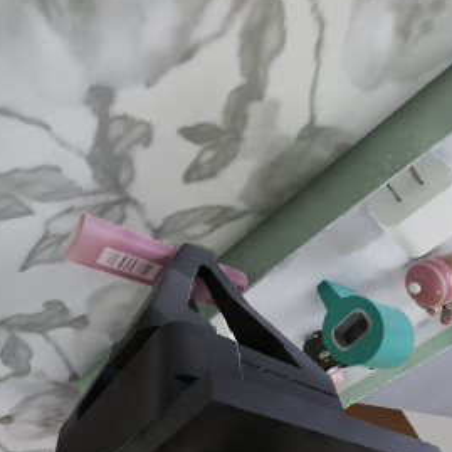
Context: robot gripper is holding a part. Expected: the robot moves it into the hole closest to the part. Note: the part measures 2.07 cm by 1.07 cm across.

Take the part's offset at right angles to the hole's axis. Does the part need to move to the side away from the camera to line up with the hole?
No

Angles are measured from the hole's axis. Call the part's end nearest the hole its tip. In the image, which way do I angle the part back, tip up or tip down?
Tip up

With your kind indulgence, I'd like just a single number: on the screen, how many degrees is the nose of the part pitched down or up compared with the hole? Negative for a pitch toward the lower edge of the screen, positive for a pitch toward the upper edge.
-5°

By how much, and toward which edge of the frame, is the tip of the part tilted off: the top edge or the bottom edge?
5° toward the bottom edge

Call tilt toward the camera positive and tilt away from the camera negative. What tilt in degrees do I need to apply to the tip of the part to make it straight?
-5°

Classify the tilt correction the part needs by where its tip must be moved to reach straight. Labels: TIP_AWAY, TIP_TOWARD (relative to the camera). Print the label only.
TIP_AWAY

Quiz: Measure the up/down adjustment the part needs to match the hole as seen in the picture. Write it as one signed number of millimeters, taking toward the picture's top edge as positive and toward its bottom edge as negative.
-6.0 mm

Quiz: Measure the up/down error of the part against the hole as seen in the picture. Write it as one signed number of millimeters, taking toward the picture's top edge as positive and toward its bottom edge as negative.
+6.0 mm

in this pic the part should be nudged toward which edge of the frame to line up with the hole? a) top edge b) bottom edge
b
